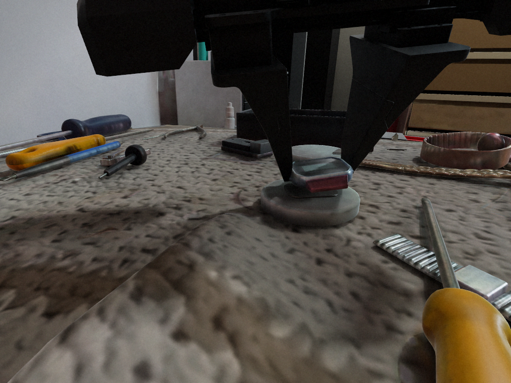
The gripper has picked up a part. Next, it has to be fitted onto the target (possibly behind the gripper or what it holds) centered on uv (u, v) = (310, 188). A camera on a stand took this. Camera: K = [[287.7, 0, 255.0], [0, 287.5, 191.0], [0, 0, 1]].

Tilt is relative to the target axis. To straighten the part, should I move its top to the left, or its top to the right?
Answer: Top to the right

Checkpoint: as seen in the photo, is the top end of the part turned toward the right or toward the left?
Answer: left

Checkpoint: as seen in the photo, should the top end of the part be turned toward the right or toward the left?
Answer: right

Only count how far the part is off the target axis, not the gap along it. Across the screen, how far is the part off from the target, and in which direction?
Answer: 4.5 mm to the right

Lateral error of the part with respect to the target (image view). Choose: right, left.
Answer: Right

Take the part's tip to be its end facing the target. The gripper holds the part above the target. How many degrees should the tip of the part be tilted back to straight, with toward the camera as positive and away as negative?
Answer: +6°

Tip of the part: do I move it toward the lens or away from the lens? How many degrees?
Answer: Toward the lens, 6°

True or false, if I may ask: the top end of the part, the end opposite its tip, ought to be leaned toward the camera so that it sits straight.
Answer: False

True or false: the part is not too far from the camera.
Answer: False
